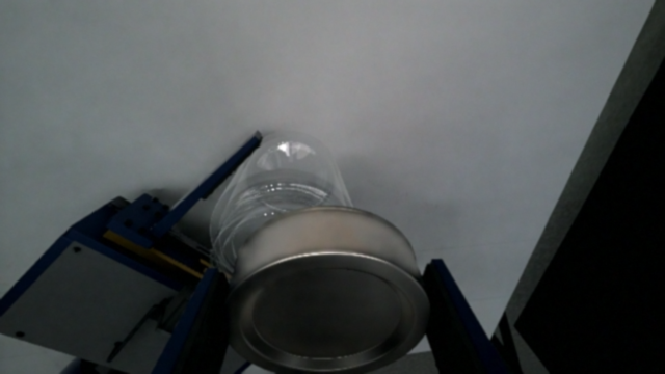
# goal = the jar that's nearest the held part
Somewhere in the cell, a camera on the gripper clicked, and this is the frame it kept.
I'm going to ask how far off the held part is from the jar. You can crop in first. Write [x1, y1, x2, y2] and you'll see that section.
[100, 14, 460, 374]
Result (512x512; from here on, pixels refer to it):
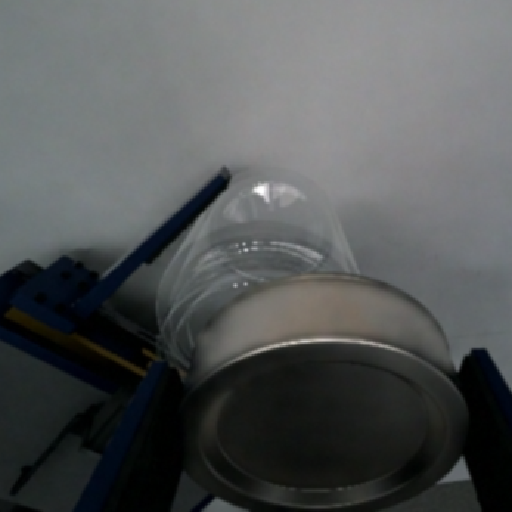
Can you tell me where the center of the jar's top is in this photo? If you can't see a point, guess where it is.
[261, 365]
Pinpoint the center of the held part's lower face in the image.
[322, 377]
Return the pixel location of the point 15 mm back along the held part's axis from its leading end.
[323, 426]
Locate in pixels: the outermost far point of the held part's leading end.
[319, 450]
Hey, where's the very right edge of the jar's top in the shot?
[360, 359]
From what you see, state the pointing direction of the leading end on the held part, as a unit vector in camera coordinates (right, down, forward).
[-0.04, -0.48, 0.88]
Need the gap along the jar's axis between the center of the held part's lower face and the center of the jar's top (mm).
6.4
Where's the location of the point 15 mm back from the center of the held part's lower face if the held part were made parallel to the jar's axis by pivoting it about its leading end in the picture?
[328, 424]
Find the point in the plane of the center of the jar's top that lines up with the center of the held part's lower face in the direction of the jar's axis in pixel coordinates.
[320, 360]
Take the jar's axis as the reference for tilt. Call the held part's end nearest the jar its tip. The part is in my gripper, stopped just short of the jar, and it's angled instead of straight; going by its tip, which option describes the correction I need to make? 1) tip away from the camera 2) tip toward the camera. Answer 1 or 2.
1
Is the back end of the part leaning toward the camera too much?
No
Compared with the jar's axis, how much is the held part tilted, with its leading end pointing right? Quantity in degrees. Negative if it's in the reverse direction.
4
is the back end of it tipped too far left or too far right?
left
